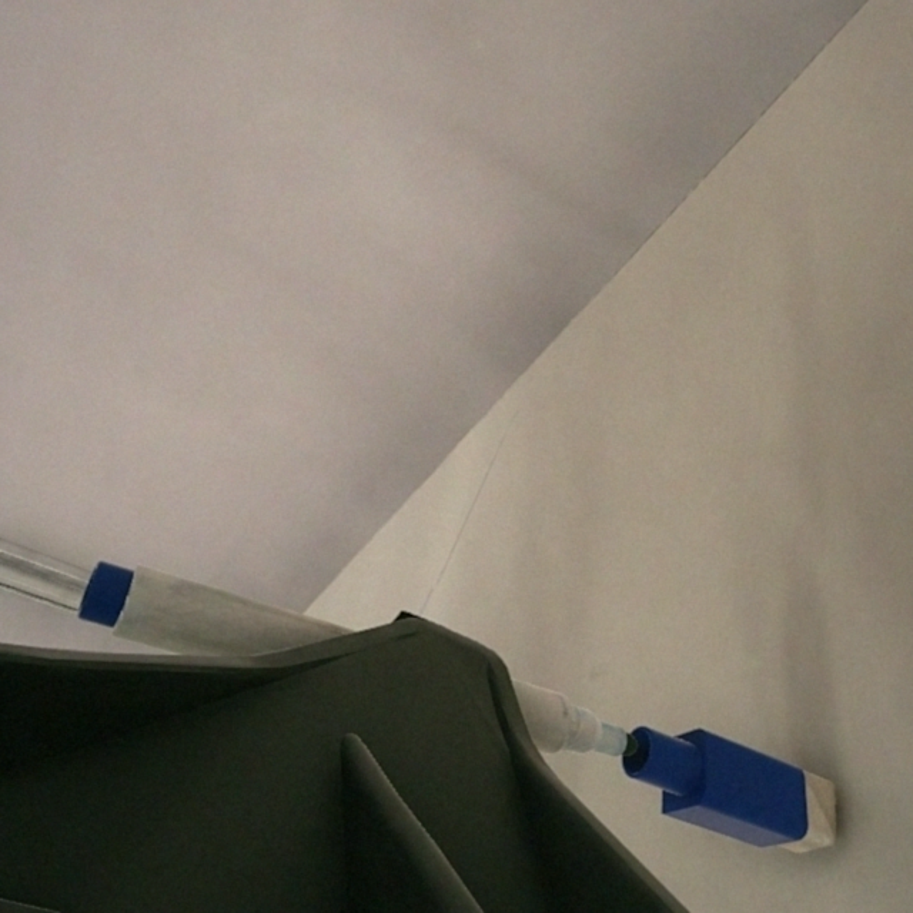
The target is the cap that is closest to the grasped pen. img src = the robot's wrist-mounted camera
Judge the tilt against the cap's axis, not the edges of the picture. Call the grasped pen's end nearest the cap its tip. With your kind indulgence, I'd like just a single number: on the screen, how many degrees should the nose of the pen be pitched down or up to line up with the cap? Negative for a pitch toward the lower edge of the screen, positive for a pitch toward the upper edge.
-3.4°
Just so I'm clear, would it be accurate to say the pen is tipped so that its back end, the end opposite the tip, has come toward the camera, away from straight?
Yes
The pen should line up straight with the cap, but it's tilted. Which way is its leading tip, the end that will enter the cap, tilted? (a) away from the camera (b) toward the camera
a
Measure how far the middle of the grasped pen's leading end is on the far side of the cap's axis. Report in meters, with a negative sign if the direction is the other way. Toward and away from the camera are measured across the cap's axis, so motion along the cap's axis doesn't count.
-0.0081
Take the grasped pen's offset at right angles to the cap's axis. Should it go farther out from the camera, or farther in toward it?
Farther out from the camera, 8.1 mm.
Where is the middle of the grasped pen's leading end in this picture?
(635, 746)
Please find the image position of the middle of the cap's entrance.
(636, 751)
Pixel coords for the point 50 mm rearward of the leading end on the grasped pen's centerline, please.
(353, 665)
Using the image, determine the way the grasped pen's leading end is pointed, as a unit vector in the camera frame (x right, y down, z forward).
[0.86, 0.35, 0.37]
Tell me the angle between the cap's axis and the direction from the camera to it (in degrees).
56.0°
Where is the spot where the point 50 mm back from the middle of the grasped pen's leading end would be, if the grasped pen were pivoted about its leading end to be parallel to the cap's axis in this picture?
(353, 642)
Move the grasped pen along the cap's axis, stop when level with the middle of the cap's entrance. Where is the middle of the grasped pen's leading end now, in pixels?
(664, 757)
